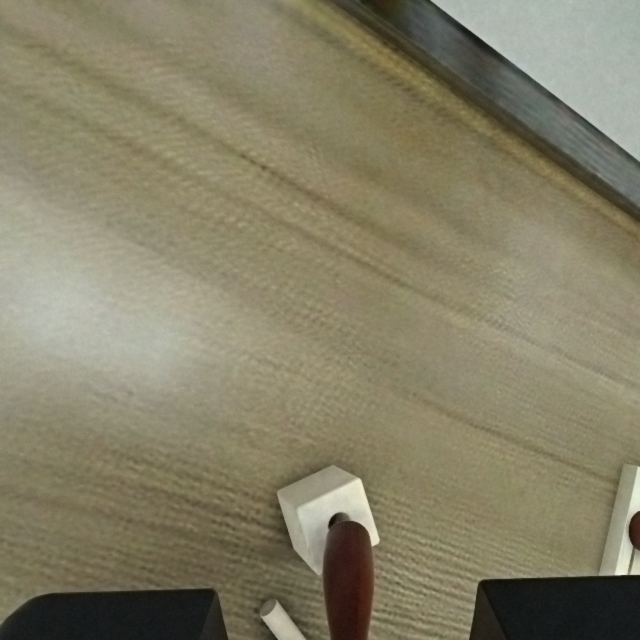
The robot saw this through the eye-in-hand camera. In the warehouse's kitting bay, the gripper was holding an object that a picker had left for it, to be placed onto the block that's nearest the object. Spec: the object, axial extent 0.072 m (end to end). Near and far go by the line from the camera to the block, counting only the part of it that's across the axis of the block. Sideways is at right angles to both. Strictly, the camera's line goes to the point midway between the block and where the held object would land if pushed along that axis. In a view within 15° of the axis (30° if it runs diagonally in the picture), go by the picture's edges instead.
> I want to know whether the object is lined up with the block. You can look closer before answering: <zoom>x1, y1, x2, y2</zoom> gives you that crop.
<zoom>230, 340, 530, 640</zoom>
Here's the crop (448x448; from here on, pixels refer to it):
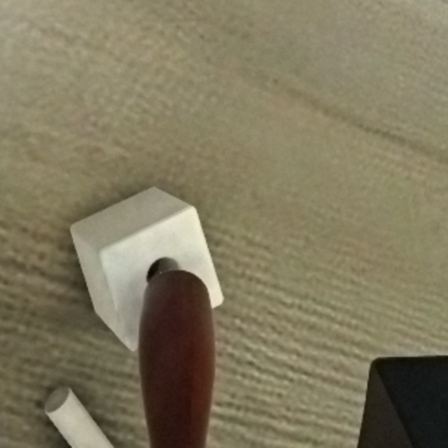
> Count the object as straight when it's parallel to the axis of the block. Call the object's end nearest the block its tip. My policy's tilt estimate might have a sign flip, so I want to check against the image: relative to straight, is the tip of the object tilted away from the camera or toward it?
The tip is tilted away from the camera.
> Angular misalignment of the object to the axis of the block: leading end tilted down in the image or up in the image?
Up
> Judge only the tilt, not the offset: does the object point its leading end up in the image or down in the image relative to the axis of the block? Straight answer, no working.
Up
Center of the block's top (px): (164, 278)
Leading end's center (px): (176, 297)
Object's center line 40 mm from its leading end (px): (182, 424)
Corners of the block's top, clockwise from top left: (99, 251), (196, 204), (226, 303), (131, 355)
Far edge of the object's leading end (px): (199, 318)
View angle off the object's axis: 37 deg
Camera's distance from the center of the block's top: 21.0 cm
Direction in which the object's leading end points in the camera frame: [0.03, -0.20, 0.98]
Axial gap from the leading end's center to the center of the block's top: 7.3 mm
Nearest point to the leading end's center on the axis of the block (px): (176, 287)
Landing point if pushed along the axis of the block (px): (164, 288)
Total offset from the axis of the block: 2.6 mm
